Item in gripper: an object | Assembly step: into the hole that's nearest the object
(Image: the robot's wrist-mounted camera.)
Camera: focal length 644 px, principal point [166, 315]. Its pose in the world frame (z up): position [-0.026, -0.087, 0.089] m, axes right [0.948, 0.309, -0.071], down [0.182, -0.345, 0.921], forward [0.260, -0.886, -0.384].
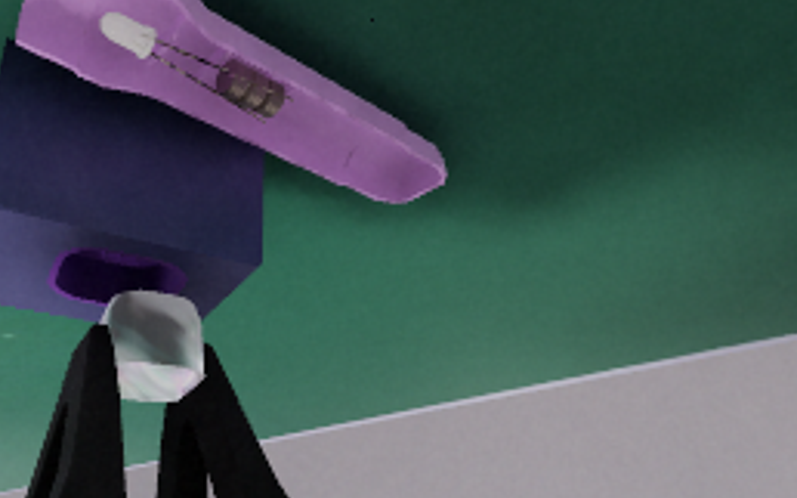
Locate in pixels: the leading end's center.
[148, 308]

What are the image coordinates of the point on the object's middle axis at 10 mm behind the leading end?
[148, 352]

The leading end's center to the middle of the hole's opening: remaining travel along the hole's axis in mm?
2 mm

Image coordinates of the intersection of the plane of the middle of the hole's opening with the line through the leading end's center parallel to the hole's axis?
[149, 297]

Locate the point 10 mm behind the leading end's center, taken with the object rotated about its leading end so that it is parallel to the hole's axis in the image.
[144, 354]

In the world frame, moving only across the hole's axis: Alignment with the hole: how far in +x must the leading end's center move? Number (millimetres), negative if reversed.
-8

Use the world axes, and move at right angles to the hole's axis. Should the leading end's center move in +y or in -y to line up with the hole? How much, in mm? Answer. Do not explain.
4 mm +y

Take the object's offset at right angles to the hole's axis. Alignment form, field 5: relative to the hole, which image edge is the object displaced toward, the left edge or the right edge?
Right edge

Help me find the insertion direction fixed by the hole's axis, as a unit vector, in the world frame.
[0.00, 0.00, -1.00]

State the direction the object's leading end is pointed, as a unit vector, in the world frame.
[-0.05, -0.12, -0.99]

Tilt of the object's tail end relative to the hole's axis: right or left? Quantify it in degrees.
4.3 degrees right

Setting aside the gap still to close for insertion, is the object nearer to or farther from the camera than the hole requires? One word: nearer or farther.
farther

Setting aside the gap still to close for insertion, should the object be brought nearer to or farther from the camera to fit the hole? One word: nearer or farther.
nearer

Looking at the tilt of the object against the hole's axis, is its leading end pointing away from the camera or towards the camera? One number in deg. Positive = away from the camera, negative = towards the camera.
6.1

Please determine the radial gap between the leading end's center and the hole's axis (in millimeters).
9
